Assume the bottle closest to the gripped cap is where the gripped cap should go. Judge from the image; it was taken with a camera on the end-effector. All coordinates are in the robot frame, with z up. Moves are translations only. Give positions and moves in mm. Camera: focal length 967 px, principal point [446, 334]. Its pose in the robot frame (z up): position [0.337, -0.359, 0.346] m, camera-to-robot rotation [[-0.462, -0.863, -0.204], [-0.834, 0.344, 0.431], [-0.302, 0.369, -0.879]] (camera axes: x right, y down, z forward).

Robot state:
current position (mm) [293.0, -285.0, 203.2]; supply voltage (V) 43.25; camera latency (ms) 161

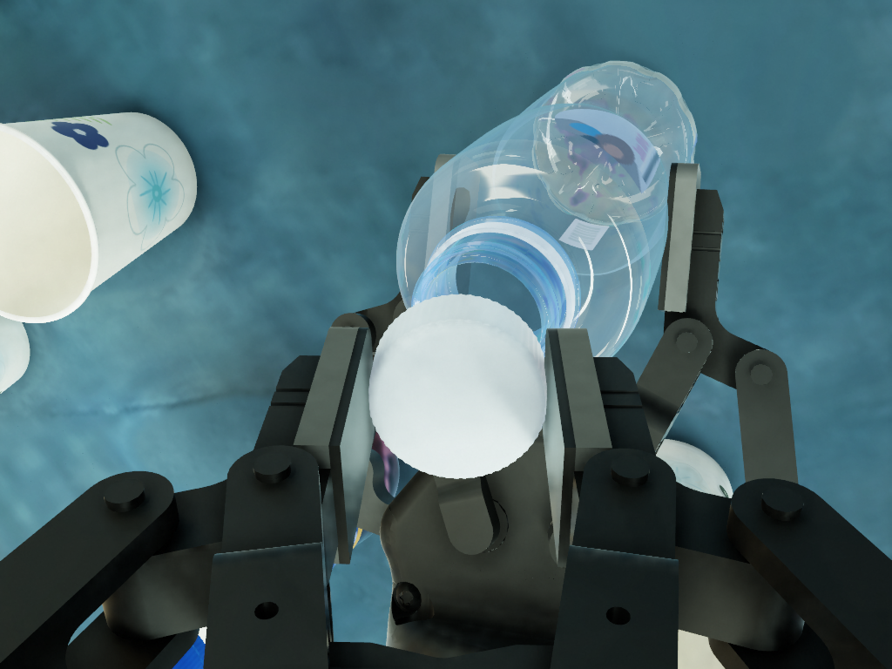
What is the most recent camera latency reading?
161 ms
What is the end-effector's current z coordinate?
203.2
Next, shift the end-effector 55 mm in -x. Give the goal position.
[238.0, -285.0, 203.2]
